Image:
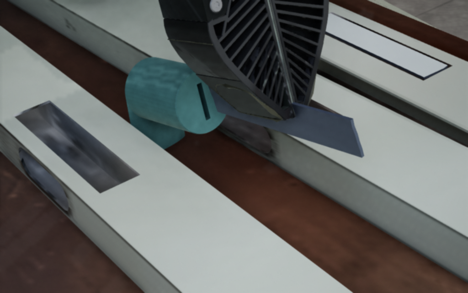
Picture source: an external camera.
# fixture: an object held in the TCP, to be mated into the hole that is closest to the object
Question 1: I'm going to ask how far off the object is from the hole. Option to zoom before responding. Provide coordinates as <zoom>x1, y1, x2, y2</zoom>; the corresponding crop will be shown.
<zoom>140, 30, 250, 140</zoom>
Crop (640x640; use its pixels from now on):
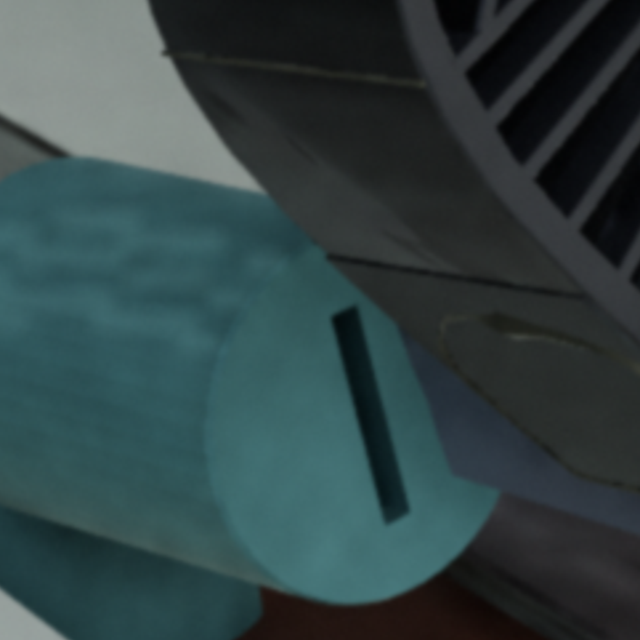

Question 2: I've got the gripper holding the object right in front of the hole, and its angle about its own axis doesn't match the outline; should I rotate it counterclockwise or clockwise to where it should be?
Rotate it 8.0° clockwise.

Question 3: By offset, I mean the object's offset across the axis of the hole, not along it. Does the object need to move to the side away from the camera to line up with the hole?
Yes

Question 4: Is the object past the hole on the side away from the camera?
No

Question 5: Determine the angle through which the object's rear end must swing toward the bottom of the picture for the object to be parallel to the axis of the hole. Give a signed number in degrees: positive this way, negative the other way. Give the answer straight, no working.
-1.7

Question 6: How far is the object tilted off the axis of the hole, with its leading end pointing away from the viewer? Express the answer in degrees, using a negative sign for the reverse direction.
-0.8

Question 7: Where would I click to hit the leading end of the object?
(423, 377)

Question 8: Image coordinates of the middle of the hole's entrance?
(371, 415)

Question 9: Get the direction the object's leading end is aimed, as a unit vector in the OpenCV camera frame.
[-0.61, -0.22, 0.76]

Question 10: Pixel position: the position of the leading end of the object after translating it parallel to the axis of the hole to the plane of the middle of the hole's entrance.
(299, 346)
